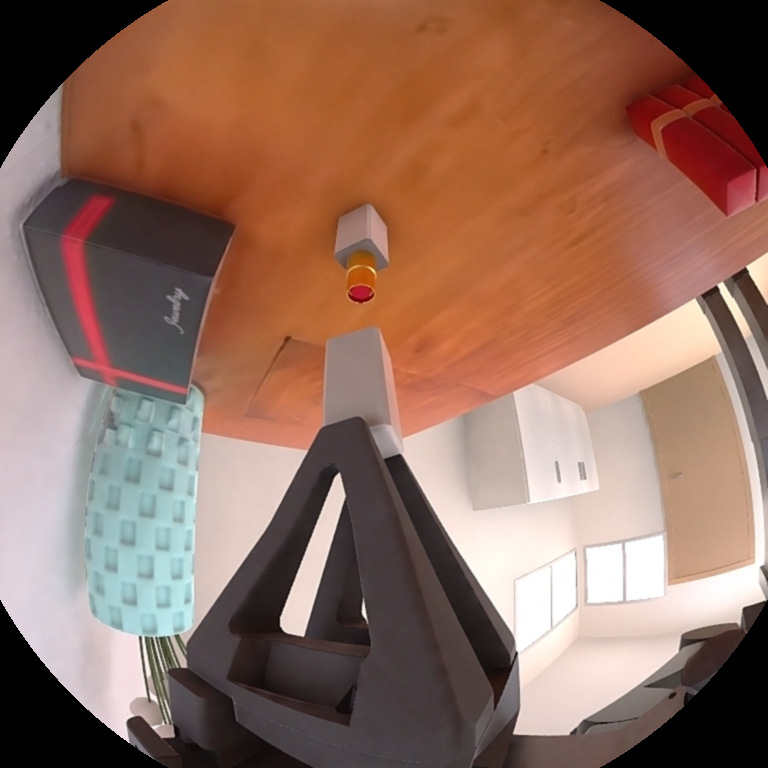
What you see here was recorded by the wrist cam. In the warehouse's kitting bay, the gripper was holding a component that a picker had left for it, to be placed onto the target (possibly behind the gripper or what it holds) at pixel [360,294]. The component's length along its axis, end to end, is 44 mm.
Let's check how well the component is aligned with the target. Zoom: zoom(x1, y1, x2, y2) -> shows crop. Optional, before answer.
zoom(240, 220, 480, 460)
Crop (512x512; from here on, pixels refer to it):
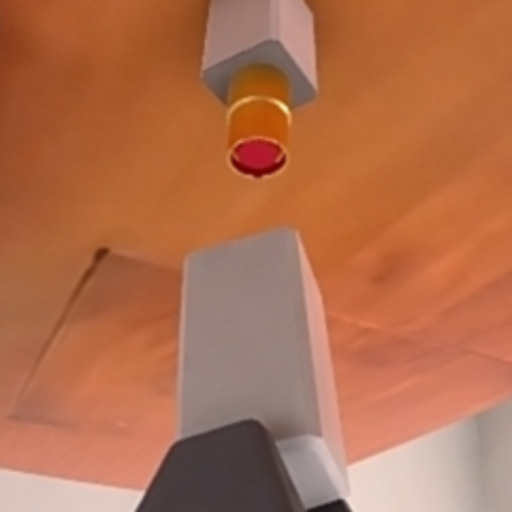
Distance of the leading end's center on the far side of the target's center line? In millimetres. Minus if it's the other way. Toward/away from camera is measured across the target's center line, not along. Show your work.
Leading end at (255, 280), target at (257, 158)
Gap along the axis ≈ 30.8 mm
Pushed straight on, it lands at (257, 158)
Its miss has a component of 0.0 px toward the camera
Scale that way ≈ 3.11 px/mm
Offset = 0.0 / 3.11 = 0.0 mm
So: 0.0
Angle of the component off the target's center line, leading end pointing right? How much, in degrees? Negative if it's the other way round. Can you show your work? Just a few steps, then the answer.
Leading end at (255, 280)
30 mm back along its center line: (262, 413)
If it were straight, that would be at (254, 434)
The difference has a component of 8.1 px right
At about 6.15 px/mm, that's 8.1 / 6.15 = 1.3 mm
Its back end leans asin(1.3 / 30) = 2° that way, so its leading end points left
So: -2
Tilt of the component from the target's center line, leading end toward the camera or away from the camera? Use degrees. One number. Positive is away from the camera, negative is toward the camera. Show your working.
If it were straight, the component would be seen about 59° from end-on
It's seen about 44° from end-on
Its back end leans 59 - 44 = 15° toward the camera, so its leading end points away from the camera
So: 15
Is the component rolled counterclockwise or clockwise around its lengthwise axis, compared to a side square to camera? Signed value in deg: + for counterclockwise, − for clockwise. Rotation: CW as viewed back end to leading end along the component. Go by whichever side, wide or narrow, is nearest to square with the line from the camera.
16
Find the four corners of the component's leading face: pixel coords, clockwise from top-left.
(180, 255), (294, 223), (324, 303), (221, 329)
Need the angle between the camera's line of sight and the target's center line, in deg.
48°
